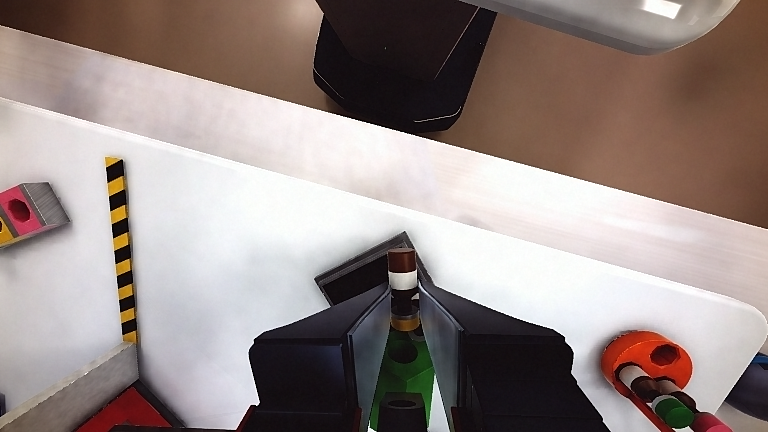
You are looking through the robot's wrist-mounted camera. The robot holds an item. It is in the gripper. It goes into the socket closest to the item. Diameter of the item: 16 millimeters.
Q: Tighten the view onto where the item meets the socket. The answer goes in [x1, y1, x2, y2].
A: [270, 200, 490, 420]
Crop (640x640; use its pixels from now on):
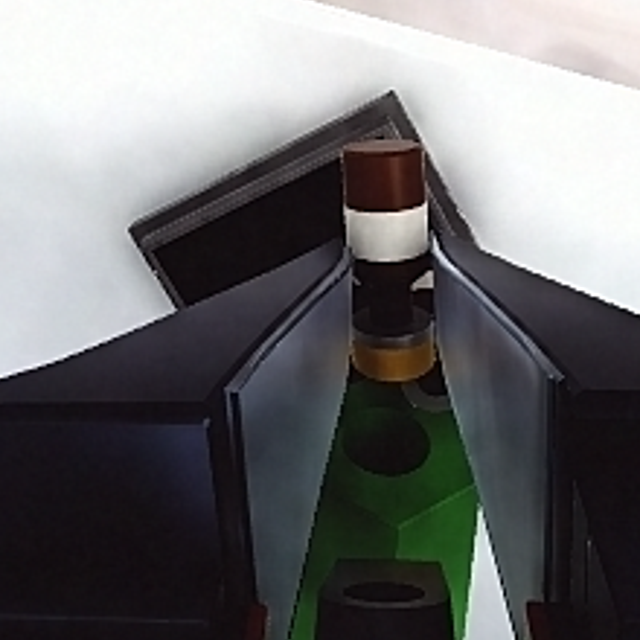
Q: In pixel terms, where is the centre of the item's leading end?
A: (393, 361)
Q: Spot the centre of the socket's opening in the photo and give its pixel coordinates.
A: (384, 439)
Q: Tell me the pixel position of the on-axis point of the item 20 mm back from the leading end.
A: (388, 260)
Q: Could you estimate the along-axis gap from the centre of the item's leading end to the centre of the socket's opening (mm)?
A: 21.2
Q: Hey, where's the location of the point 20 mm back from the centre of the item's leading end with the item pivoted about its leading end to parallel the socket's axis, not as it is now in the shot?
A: (401, 267)
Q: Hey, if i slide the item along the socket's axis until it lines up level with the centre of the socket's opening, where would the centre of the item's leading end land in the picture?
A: (386, 454)
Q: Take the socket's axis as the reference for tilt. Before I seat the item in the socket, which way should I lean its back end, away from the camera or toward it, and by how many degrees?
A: Toward the camera, by 9 degrees.
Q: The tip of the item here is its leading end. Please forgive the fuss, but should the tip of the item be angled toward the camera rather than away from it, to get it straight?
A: No
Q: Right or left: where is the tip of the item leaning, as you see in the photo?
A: right
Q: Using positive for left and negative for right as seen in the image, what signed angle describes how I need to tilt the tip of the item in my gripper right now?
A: 8°
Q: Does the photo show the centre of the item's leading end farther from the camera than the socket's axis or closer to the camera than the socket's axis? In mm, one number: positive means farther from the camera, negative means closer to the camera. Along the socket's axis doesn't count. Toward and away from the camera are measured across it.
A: -4.0
